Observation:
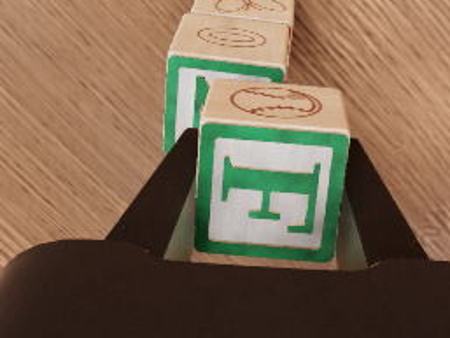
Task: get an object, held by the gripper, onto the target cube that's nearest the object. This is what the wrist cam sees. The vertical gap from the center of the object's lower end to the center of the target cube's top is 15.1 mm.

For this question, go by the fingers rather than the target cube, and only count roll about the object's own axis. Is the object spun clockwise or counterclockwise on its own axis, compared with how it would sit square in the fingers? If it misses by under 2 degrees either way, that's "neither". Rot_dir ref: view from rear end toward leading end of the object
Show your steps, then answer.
Across its leading end, its midline runs from (209, 135) to (333, 146)
Square in the fingers, that would run from (209, 137) to (333, 145)
So it's rolled about 1° clockwise
Answer: neither

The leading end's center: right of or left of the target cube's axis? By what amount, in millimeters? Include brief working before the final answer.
Leading end at (271, 141), target cube at (221, 113)
Gap along the axis ≈ 15.1 mm
Pushed straight on, it lands at (274, 110)
Its miss has a component of 51.7 px right
Scale that way ≈ 3.98 px/mm
Offset = 51.7 / 3.98 = 13.0 mm
Answer: 13.0 mm right

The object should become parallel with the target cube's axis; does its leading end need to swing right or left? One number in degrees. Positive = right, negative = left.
0

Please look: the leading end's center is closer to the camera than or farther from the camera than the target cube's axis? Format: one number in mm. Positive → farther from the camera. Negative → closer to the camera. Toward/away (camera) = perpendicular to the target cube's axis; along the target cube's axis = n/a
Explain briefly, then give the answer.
Leading end at (271, 141), target cube at (221, 113)
Gap along the axis ≈ 15.1 mm
Pushed straight on, it lands at (274, 110)
Its miss has a component of 10.6 px closer to the camera
Scale that way ≈ 3.49 px/mm
Offset = 10.6 / 3.49 = 3.0 mm
Answer: -3.0

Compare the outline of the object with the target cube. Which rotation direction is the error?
Counterclockwise

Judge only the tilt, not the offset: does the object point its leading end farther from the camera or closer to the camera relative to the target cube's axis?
Farther

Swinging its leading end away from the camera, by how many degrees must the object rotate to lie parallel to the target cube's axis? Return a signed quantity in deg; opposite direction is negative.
-9
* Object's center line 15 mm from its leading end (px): (270, 166)
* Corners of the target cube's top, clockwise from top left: (167, 54), (284, 68), (272, 168), (162, 154)
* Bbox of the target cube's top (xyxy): [162, 54, 284, 168]
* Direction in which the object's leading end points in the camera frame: [0.02, -0.27, 0.96]
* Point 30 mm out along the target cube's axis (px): (207, 178)
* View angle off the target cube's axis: 29 degrees
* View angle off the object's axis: 22 degrees
